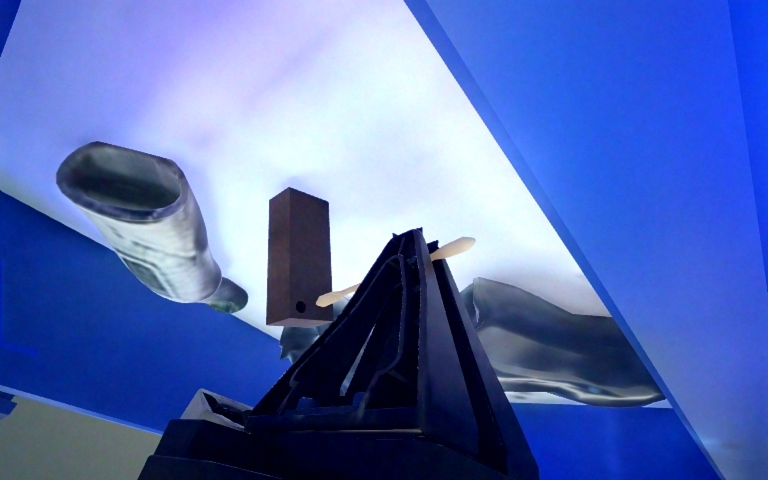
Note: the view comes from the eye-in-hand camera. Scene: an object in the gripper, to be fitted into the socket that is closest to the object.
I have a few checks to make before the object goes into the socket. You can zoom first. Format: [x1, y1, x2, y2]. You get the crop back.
[270, 250, 380, 360]
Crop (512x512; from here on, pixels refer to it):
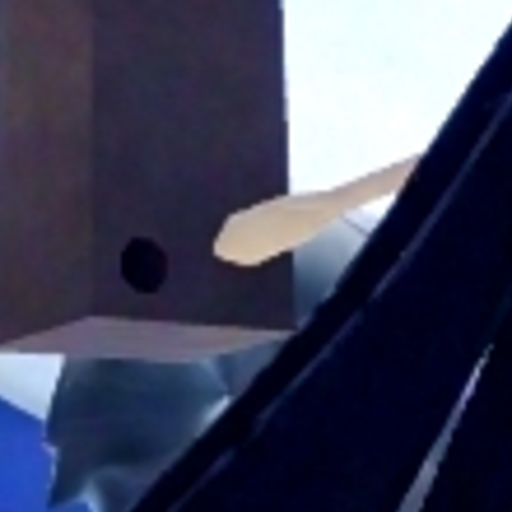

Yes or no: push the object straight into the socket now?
No. Tilt the object's rear end 3° down in the image and 2° toward the camera, pivoting on its leading end. Move the object 0.7 mm up in the image and 2.1 mm away from the camera. Then slide it straight in.
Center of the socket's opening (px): [144, 265]
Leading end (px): [220, 248]
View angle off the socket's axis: 38°
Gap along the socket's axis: 14.1 mm
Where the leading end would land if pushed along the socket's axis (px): [129, 277]
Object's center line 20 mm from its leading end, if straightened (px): [365, 201]
